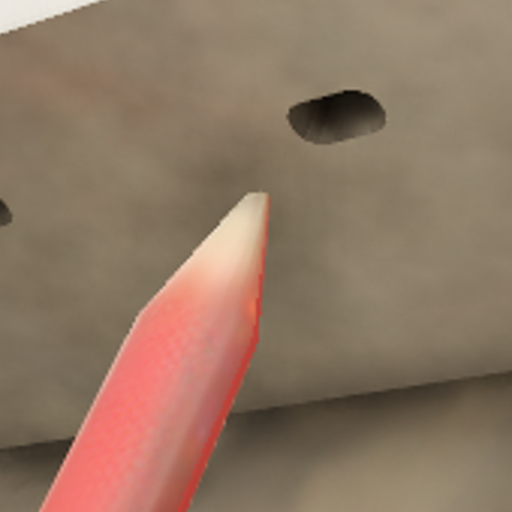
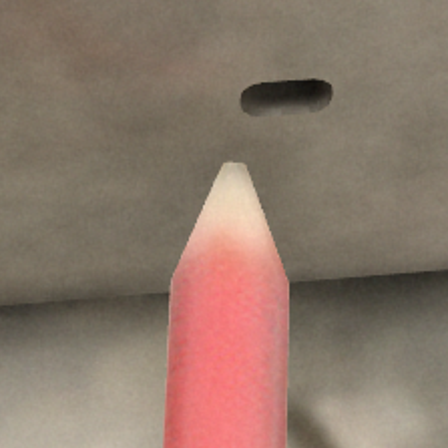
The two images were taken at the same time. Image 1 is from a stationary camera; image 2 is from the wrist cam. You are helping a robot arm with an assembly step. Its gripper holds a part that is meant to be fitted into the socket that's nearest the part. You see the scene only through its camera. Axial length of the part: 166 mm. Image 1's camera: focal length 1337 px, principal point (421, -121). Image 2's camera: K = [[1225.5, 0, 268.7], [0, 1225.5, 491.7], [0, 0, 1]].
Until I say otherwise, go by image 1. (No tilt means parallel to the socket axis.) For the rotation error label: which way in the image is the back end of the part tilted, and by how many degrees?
Left, 3°

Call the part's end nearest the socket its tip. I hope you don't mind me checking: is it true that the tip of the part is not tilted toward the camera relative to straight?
No

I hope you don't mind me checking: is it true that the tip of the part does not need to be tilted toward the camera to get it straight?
Yes

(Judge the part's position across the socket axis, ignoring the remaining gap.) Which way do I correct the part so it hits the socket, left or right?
right

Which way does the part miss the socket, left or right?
left

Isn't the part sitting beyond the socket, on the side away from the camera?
Yes

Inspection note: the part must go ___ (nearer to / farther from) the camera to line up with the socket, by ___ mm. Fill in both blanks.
Nearer to, 5.2 mm

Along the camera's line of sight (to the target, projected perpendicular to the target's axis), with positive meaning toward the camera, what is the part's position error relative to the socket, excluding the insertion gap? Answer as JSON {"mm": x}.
{"mm": -5.2}
